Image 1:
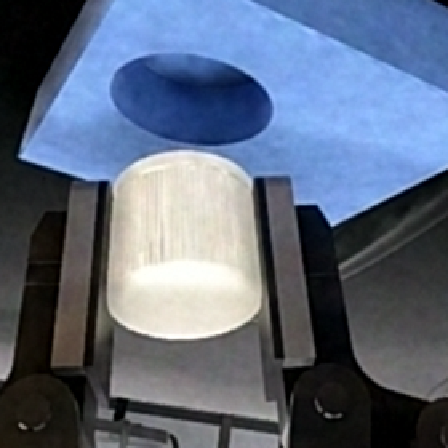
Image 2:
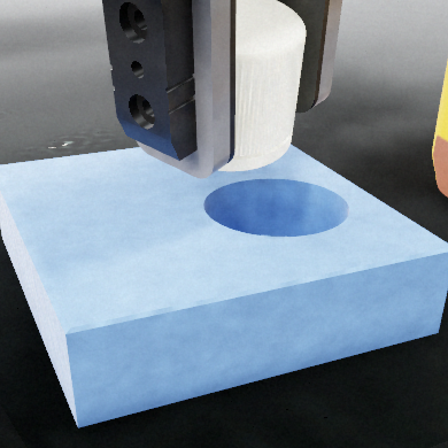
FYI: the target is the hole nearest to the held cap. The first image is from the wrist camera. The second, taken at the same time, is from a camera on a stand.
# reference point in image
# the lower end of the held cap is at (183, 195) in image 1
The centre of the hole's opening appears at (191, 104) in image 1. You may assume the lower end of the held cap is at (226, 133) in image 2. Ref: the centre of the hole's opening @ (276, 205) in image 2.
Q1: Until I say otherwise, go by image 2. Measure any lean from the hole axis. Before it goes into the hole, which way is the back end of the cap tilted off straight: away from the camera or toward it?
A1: The back end is tilted 15° toward the camera.

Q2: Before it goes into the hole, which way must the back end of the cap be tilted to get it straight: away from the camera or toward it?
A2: The back end must be tilted 15° away from the camera.

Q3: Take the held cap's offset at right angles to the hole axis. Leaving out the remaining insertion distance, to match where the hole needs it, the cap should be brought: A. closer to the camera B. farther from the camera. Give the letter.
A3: A

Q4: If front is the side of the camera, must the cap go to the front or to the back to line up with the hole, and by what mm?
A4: To the front, 8.7 mm.

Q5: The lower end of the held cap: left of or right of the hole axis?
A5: Left
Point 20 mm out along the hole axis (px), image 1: (174, 195)
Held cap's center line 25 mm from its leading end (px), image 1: (185, 305)
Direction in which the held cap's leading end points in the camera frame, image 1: [-0.06, -0.78, 0.63]
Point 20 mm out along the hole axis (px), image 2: (281, 114)
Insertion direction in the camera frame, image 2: [-0.01, 0.84, 0.55]
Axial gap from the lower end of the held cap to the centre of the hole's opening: 13.1 mm
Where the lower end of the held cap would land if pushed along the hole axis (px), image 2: (225, 188)
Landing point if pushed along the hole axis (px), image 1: (193, 141)

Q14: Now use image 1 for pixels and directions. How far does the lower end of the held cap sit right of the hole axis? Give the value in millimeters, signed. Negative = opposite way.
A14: +1.7

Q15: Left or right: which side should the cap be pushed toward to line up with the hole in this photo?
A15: left
